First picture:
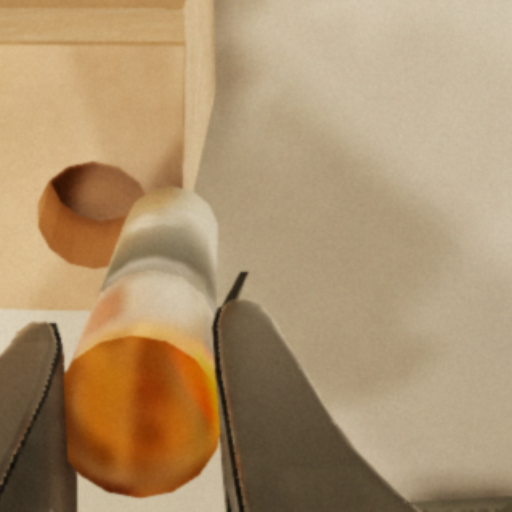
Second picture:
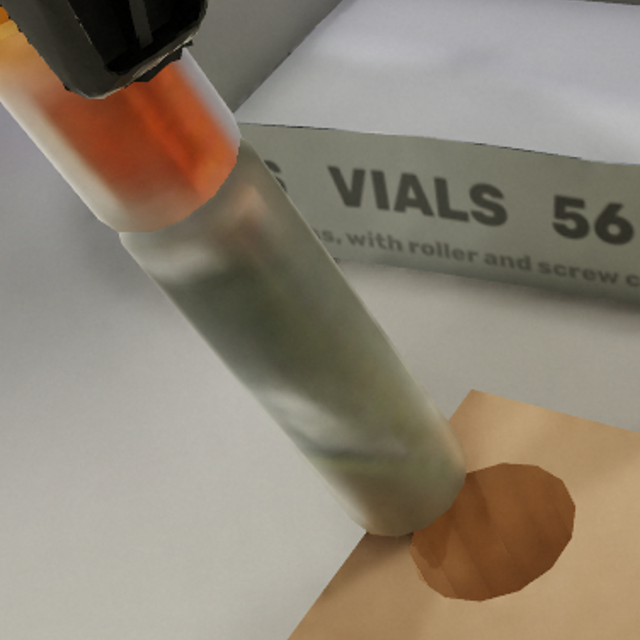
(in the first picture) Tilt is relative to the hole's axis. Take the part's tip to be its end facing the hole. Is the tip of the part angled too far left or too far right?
Too far right
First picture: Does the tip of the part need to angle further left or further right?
Further left
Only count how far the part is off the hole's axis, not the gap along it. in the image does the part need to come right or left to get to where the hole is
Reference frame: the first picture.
left
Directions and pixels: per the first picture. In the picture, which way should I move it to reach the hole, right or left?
left
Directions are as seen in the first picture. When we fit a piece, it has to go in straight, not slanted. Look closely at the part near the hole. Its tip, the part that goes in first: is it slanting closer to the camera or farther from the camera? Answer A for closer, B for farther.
B
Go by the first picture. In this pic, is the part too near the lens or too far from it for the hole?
Too far
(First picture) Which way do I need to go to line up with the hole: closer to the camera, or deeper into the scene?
Closer to the camera.
